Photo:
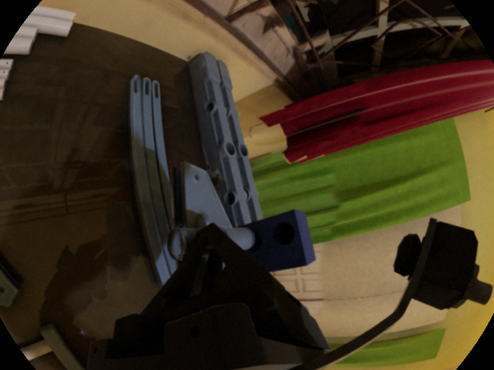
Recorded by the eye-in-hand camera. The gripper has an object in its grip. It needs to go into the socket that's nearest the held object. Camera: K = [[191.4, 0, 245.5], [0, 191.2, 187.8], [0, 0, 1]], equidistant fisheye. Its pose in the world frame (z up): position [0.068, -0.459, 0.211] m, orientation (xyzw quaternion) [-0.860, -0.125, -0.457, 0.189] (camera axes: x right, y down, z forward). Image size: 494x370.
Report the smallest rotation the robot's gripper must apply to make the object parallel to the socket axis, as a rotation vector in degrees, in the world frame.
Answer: [0, 0, -3]
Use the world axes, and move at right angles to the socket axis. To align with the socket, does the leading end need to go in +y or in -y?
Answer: -y
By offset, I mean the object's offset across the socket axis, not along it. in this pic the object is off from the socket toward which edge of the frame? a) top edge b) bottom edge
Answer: a
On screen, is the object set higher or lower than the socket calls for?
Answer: higher
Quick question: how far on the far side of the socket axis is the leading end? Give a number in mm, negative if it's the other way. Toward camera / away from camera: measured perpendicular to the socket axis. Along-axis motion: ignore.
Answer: -2.4
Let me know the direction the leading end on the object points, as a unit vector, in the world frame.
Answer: [0.97, 0.25, -0.01]
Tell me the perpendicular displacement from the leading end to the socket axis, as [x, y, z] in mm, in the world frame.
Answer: [0.6, -3.2, -2.5]
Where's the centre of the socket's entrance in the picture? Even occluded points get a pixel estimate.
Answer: (251, 241)
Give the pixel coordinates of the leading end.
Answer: (245, 238)
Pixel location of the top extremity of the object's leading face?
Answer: (244, 227)
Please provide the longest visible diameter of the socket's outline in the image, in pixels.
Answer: 22
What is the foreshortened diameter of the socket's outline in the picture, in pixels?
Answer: 18
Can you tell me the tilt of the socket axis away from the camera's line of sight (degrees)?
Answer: 32
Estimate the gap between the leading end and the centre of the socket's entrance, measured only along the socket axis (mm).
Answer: 16.2
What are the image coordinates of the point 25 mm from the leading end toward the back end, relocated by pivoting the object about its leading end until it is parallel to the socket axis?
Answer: (230, 238)
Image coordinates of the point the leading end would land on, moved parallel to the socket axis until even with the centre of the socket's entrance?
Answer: (253, 238)
